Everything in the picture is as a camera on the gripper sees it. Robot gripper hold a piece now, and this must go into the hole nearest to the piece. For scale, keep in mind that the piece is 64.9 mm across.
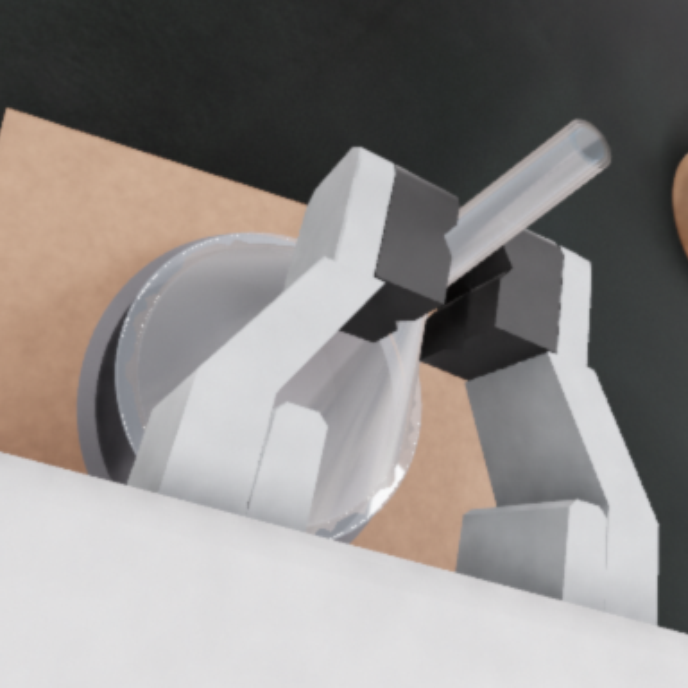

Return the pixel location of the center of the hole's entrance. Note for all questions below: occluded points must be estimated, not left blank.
(262, 401)

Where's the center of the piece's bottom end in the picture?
(283, 378)

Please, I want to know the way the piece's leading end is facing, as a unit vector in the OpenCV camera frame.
[-0.47, 0.38, 0.80]

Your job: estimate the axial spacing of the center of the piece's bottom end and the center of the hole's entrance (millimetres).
18 mm

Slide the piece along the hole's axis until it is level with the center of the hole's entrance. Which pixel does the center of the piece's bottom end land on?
(249, 386)

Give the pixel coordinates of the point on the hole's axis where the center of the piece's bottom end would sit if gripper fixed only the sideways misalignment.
(297, 394)

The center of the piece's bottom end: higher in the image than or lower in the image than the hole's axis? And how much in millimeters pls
higher, 4 mm

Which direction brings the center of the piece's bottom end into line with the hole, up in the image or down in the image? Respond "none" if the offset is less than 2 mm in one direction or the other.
down

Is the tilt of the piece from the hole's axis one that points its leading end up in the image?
no

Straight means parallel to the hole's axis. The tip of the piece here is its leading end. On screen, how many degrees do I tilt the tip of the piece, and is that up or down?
11°, up

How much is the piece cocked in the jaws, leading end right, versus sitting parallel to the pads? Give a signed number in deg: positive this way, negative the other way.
0

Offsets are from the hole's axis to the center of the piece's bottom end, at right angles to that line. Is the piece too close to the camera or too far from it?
Too close

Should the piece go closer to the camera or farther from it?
Farther
